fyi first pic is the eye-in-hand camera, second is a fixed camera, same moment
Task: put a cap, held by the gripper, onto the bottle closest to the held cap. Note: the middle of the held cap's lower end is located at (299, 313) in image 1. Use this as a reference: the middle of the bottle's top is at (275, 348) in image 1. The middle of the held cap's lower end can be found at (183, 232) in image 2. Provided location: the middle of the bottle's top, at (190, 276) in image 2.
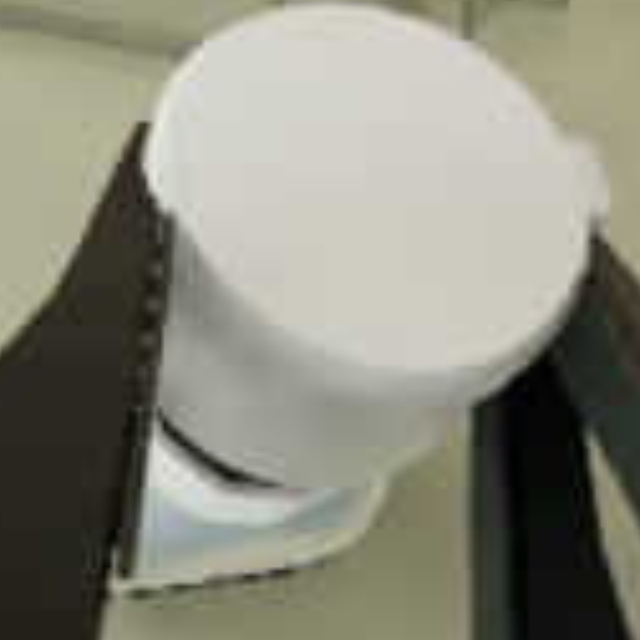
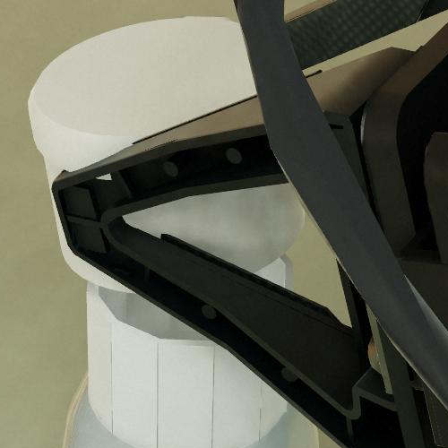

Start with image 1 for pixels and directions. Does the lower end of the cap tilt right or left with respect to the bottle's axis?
left

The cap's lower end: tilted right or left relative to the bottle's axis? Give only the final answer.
left

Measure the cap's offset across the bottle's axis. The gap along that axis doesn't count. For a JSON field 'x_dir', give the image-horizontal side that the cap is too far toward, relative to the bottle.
right

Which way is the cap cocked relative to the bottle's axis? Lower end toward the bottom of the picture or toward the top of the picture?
down

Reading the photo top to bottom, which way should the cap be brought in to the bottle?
Toward the bottom

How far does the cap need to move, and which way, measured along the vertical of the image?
2.3 mm toward the bottom
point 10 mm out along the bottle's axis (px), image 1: (290, 327)
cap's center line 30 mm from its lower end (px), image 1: (379, 174)
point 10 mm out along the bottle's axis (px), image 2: (190, 232)
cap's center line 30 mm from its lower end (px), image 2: (158, 79)
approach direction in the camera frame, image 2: [0.02, 0.77, 0.64]
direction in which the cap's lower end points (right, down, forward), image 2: [0.16, 0.85, 0.51]
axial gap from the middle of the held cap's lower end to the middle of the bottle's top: 8.0 mm
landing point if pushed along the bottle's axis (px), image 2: (182, 268)
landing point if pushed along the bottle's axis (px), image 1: (287, 331)

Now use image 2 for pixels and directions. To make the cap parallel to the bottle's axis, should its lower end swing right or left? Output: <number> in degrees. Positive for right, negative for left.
-8

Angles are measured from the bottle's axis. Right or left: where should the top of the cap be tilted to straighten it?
right
